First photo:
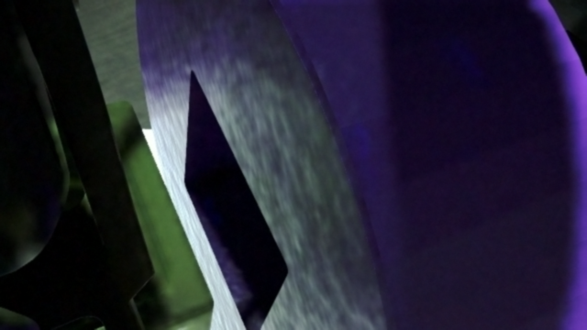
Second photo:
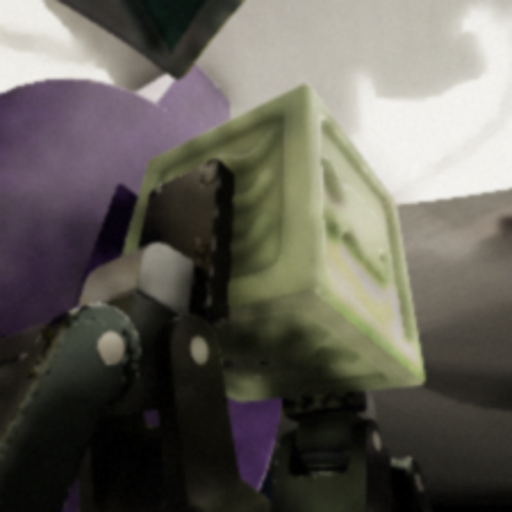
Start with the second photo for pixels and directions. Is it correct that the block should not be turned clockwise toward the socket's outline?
No
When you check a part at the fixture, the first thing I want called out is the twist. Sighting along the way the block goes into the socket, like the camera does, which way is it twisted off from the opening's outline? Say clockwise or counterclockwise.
counterclockwise
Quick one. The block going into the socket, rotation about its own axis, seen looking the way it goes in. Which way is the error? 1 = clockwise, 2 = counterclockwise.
2
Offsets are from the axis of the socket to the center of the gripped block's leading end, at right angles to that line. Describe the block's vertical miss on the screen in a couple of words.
Too far up
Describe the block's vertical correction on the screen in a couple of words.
Move it down
